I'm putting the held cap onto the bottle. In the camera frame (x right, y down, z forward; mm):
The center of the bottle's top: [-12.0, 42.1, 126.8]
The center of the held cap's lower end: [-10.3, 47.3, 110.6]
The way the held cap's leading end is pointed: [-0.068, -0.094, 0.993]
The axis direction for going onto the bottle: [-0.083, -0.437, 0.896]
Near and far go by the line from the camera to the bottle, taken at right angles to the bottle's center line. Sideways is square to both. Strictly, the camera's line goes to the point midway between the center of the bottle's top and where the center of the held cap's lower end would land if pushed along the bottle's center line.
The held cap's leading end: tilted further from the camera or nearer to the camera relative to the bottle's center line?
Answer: Further
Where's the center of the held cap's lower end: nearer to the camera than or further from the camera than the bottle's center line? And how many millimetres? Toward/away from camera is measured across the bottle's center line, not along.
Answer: 2 mm nearer
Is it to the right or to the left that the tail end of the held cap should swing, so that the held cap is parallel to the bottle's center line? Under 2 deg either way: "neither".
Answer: neither
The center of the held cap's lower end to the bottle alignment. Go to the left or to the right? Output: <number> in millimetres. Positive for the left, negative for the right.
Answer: 0
